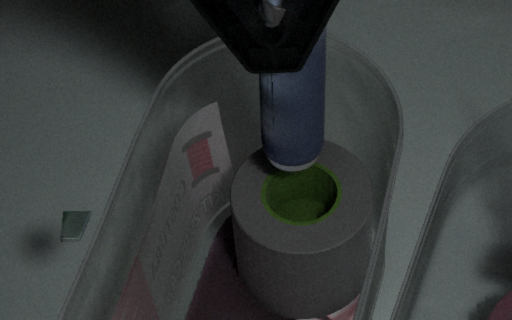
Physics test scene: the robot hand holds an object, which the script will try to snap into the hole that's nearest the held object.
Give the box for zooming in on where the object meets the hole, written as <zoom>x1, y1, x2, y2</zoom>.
<zoom>200, 30, 440, 270</zoom>
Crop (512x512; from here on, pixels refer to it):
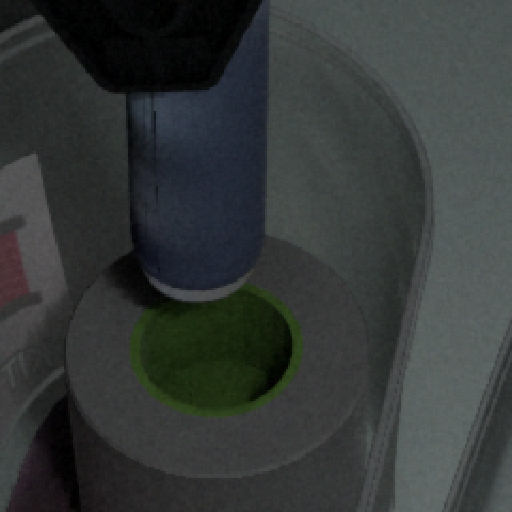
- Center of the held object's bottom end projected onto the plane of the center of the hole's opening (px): (201, 329)
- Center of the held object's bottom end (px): (198, 261)
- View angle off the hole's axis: 36°
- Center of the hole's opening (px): (216, 346)
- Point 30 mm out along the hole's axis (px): (210, 205)
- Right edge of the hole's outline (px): (293, 343)
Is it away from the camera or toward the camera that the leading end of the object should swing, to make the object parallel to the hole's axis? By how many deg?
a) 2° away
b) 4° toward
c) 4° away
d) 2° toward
a
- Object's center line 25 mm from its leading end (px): (202, 130)
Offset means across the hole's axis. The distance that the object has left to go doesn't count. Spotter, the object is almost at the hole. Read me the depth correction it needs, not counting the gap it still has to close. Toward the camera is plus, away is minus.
+3 mm
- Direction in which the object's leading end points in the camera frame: [0.00, 0.63, 0.78]
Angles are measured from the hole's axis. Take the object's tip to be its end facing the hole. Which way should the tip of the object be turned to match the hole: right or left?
Right
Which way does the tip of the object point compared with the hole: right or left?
Left
